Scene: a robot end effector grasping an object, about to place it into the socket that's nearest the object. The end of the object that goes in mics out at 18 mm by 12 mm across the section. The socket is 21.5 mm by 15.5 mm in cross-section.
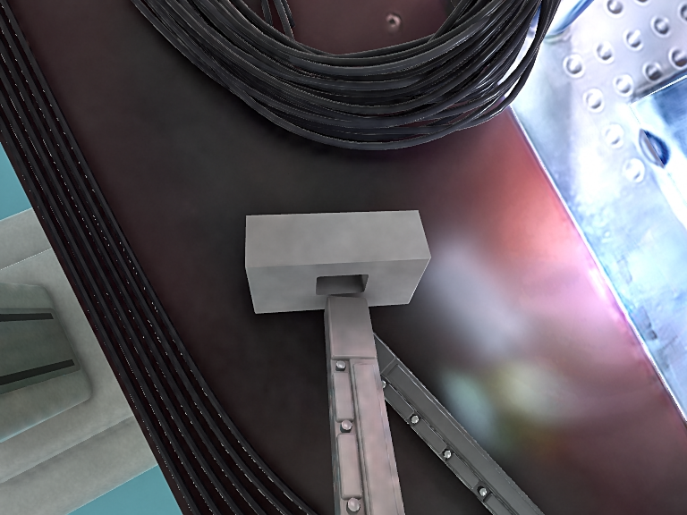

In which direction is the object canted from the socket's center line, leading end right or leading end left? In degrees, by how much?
right, 1°
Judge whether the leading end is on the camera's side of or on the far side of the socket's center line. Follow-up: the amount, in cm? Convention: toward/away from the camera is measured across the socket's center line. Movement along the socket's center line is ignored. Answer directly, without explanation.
far side, 1.31 cm
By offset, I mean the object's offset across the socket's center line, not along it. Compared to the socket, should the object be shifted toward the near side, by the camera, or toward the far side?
Toward the near side, 13.1 mm.
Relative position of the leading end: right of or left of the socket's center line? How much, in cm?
right, 0.04 cm
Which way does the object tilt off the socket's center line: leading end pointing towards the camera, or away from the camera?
away
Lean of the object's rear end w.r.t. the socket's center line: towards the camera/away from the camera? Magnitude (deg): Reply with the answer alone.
towards, 18°
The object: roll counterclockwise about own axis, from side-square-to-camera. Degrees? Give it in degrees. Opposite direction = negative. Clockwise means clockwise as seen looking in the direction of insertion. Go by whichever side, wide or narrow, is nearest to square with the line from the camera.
-13
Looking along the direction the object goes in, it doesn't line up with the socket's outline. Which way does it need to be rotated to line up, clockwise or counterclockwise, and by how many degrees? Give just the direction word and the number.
counterclockwise 5
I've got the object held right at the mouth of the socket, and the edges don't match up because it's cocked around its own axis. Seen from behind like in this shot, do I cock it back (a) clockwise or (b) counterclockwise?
b
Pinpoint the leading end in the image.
(345, 305)
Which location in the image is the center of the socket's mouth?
(341, 284)
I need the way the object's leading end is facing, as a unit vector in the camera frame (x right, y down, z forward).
[-0.08, -0.62, 0.78]
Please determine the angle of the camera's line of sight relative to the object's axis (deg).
46°
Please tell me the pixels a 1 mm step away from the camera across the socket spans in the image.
1.2
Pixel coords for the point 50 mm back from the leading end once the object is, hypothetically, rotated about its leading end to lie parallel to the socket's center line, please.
(360, 424)
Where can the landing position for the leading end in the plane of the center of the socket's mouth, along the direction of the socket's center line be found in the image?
(344, 298)
